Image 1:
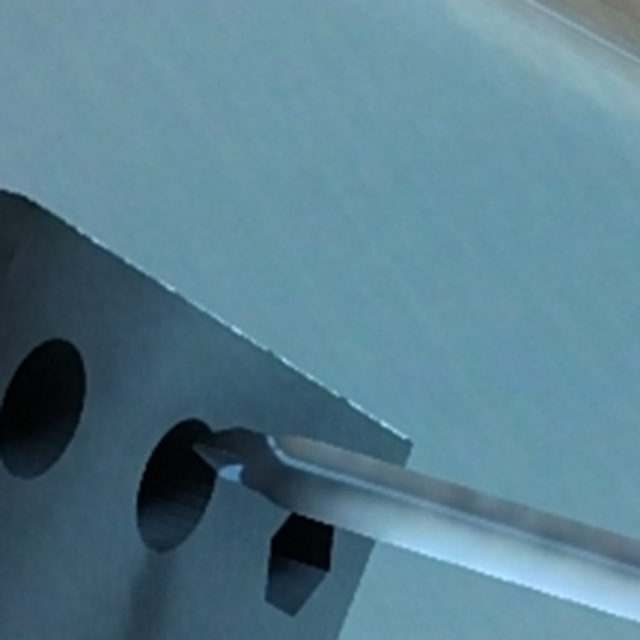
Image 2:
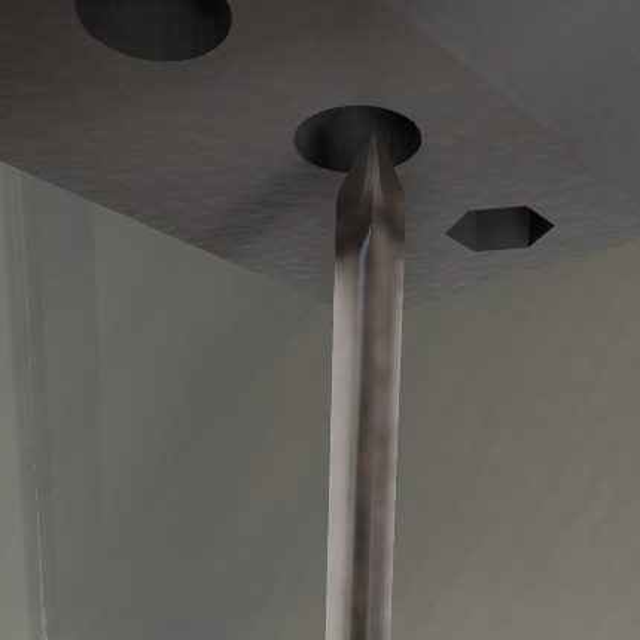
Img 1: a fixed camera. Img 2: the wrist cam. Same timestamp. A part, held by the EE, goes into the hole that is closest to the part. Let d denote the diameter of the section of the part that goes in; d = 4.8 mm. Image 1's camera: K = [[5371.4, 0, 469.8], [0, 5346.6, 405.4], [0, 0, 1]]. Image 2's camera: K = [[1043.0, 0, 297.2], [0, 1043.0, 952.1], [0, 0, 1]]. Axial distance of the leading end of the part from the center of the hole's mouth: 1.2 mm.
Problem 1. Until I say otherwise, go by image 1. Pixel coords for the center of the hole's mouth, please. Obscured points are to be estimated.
(177, 485)
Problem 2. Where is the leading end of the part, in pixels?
(197, 443)
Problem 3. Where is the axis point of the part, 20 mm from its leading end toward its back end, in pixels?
(456, 523)
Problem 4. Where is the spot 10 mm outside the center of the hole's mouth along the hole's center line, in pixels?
(304, 528)
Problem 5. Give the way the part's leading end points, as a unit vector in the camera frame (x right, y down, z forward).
[-0.84, -0.25, 0.48]
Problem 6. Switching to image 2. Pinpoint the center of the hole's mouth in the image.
(357, 141)
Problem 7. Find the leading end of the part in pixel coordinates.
(373, 137)
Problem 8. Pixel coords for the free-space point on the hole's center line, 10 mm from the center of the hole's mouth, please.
(353, 297)
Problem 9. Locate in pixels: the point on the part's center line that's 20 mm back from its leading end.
(363, 451)
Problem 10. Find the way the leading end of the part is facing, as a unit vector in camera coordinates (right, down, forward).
[0.02, -0.98, -0.21]
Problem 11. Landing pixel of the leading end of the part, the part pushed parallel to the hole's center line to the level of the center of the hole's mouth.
(373, 117)
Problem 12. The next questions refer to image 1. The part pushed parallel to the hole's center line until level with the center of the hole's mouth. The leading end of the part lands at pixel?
(181, 438)
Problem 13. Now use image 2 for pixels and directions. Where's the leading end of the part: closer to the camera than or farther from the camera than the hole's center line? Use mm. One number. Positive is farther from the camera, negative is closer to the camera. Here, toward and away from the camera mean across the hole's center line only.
-3.1
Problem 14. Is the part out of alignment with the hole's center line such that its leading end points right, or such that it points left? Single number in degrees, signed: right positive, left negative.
0
